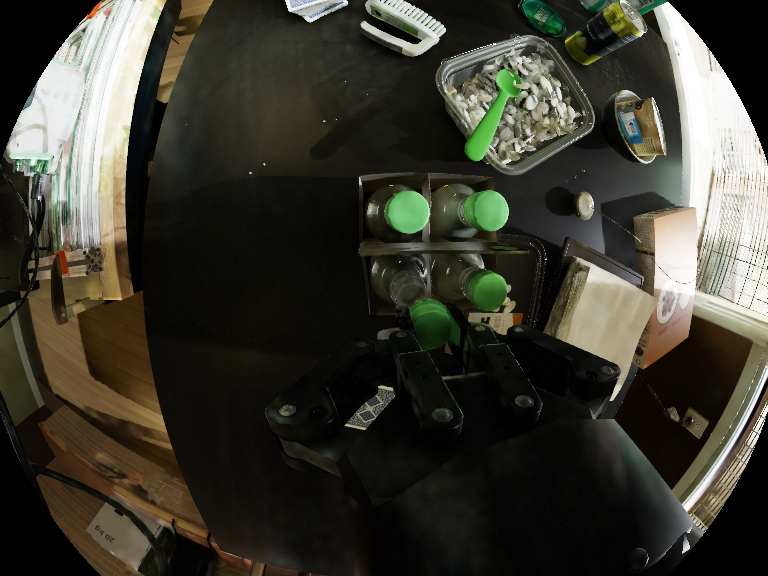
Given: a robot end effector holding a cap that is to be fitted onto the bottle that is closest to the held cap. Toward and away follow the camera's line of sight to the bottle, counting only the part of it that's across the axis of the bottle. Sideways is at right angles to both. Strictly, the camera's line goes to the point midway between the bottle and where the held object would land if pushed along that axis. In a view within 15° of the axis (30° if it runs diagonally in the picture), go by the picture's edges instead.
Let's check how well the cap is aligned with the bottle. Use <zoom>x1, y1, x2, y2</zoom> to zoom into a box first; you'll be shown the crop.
<zoom>370, 240, 470, 340</zoom>
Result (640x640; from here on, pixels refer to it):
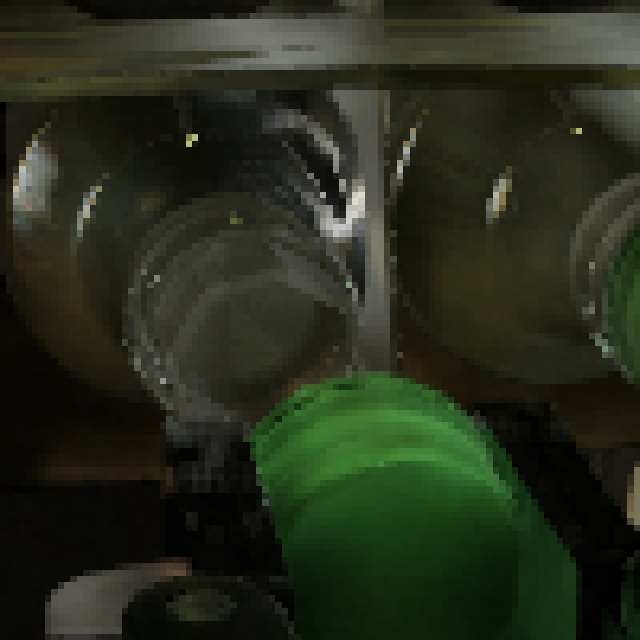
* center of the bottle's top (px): [271, 369]
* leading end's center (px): [358, 491]
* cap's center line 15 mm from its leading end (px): [389, 573]
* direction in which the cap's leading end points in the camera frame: [-0.05, -0.39, 0.92]
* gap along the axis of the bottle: 5.6 mm
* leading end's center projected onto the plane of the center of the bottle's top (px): [346, 471]
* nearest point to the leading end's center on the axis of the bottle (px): [280, 385]
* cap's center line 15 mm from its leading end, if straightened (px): [392, 549]

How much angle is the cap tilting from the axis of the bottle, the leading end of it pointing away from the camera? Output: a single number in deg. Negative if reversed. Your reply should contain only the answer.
-8

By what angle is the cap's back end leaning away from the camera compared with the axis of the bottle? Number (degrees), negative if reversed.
8

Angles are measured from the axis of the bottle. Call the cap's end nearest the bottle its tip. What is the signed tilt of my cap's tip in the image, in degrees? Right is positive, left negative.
5°

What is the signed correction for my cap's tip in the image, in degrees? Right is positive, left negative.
-5°

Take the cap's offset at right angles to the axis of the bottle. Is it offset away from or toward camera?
Away

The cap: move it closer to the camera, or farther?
Closer
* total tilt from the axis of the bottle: 9°
